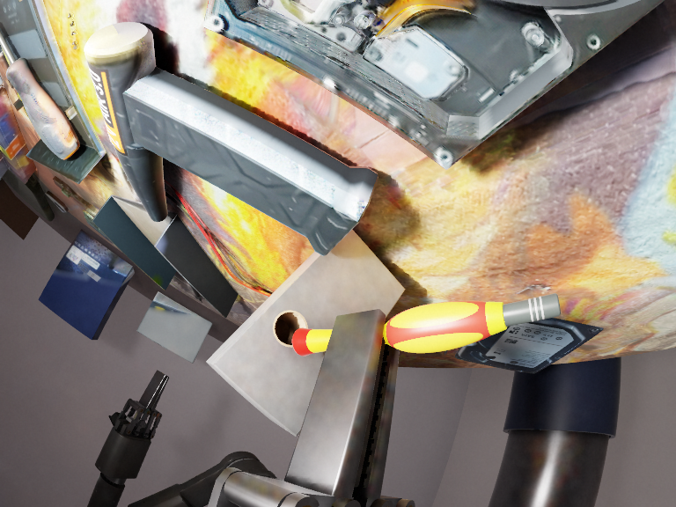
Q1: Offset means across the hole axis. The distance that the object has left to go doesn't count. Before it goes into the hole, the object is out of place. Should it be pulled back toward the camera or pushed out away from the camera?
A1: Pulled back
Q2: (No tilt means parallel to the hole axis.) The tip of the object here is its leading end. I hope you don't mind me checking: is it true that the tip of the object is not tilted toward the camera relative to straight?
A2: No
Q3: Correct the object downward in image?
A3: No
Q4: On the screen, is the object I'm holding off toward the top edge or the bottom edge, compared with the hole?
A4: bottom
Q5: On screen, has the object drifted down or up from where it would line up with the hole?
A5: Down
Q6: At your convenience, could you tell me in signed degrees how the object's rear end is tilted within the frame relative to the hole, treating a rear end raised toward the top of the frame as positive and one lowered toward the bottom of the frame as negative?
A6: -3°
